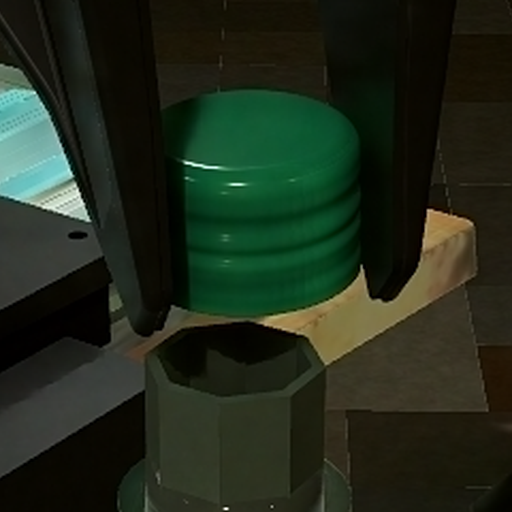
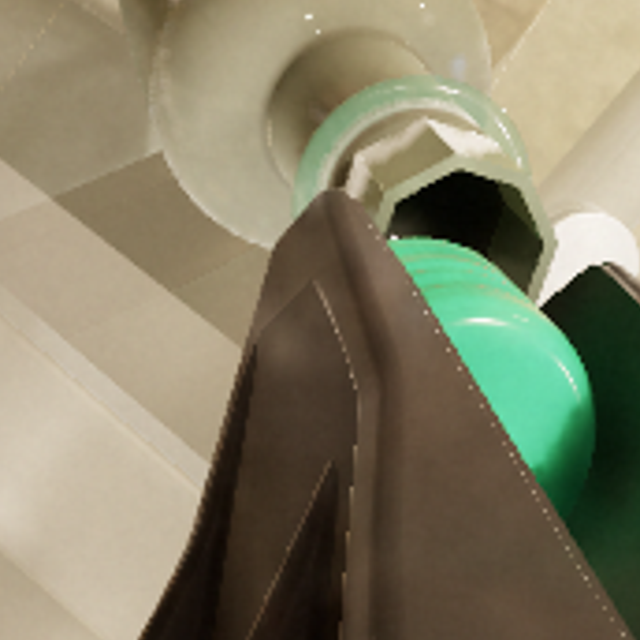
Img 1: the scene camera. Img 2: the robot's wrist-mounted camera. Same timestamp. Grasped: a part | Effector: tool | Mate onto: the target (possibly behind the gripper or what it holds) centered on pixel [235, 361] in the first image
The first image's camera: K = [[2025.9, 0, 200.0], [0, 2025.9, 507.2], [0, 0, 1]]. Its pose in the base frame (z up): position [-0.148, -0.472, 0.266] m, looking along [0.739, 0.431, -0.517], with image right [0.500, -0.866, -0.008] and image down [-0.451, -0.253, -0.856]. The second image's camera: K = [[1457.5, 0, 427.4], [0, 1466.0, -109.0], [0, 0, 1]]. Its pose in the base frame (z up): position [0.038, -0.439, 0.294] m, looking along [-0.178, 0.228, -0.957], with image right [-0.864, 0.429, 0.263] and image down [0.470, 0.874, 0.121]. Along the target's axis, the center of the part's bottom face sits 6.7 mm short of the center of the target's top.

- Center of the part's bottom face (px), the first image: x=248, y=264
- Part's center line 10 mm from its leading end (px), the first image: x=246, y=184
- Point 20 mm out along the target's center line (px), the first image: x=235, y=191
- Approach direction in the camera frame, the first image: [0.01, 0.86, 0.52]
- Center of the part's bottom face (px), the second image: x=402, y=374
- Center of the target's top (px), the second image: x=460, y=254
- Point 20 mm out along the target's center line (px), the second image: x=527, y=340
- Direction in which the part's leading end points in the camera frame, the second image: [-0.31, -0.09, 0.95]
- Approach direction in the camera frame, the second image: [-0.26, -0.12, 0.96]
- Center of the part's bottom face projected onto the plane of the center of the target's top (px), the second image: x=385, y=343
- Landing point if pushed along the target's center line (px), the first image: x=248, y=318
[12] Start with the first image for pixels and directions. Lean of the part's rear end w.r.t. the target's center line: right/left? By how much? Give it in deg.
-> Left, 1.6°
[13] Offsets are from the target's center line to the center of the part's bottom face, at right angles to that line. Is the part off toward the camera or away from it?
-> away
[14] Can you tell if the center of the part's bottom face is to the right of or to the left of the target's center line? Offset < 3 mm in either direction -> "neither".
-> neither
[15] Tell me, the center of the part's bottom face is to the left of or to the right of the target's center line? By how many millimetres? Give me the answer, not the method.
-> Right, 1 mm
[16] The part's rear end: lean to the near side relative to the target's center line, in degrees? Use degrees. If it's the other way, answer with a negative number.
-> 3.1
